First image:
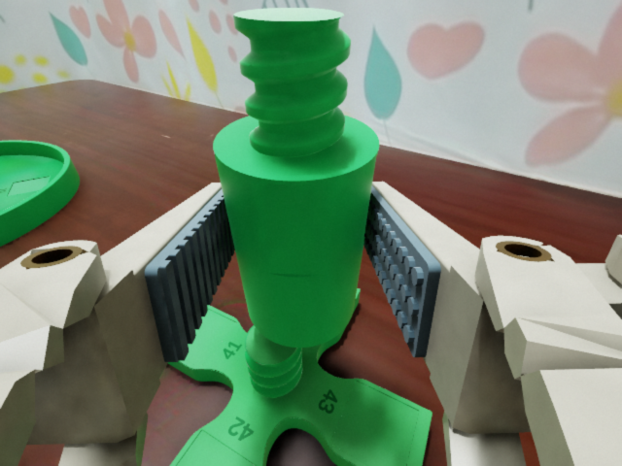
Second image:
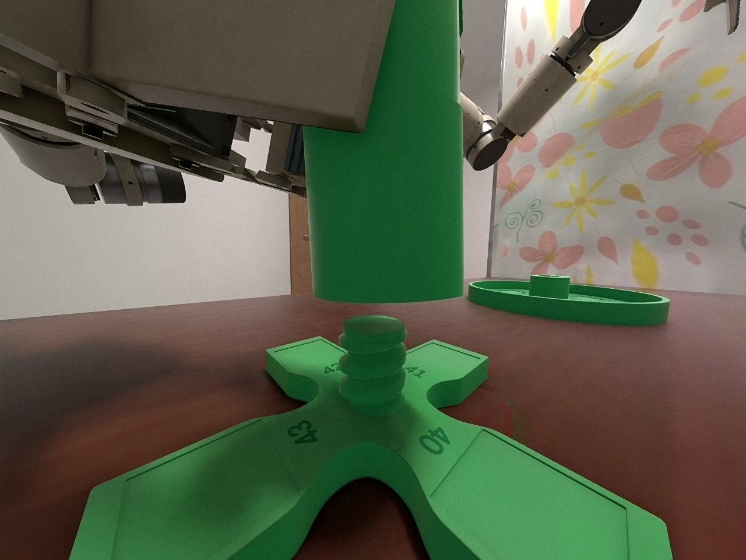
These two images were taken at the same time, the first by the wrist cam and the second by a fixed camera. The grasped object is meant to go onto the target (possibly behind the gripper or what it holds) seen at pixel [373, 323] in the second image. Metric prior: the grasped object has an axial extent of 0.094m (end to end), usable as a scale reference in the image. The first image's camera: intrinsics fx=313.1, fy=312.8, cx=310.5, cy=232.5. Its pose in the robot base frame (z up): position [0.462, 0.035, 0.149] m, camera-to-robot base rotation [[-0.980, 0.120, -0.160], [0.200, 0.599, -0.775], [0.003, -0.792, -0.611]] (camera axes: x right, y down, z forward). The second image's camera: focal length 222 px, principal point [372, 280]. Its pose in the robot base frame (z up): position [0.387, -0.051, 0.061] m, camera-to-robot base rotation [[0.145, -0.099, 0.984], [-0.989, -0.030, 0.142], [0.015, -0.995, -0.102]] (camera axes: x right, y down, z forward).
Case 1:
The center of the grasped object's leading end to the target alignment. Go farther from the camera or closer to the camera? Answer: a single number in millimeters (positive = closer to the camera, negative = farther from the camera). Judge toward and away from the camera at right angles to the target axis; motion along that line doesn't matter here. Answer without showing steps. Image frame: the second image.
-14.0

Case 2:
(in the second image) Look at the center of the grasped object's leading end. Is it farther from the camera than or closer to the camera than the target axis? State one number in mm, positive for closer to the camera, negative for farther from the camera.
14.0

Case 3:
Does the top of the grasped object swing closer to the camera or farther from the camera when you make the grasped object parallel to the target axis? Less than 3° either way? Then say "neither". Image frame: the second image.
neither

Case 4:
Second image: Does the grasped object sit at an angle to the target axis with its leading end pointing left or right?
right

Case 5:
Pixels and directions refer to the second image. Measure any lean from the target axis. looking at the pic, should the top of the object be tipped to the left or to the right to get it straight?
right
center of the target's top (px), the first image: [271, 339]
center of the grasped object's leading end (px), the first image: [301, 298]
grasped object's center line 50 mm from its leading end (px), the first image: [298, 193]
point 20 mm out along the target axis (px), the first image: [267, 307]
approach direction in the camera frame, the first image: [0.00, 0.79, 0.61]
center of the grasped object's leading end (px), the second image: [390, 288]
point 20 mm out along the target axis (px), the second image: [374, 265]
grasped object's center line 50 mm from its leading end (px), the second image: [384, 97]
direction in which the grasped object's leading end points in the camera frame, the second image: [0.04, 1.00, 0.08]
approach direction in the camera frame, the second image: [-0.02, 0.99, 0.10]
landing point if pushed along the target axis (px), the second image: [389, 338]
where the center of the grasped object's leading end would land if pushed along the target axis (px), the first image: [301, 320]

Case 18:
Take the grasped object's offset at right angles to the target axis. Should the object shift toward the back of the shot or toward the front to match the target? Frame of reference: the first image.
Toward the front

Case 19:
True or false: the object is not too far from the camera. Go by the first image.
False
